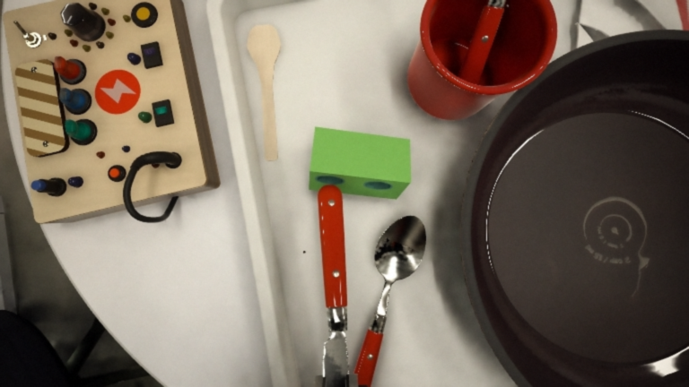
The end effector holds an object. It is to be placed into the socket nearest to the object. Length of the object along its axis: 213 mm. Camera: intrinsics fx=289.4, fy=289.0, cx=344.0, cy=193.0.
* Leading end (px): [329, 185]

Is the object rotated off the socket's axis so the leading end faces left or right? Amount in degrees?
Left, 8 deg

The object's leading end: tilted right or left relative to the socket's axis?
Left
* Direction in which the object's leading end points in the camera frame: [-0.07, -0.92, 0.39]
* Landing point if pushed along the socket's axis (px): [329, 182]

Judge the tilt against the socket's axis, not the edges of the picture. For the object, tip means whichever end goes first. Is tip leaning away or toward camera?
away
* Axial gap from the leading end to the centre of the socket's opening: 2 mm
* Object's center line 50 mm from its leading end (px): [333, 249]

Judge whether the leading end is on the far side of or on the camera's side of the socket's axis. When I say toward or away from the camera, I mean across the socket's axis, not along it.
Far side
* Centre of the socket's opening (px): [329, 180]
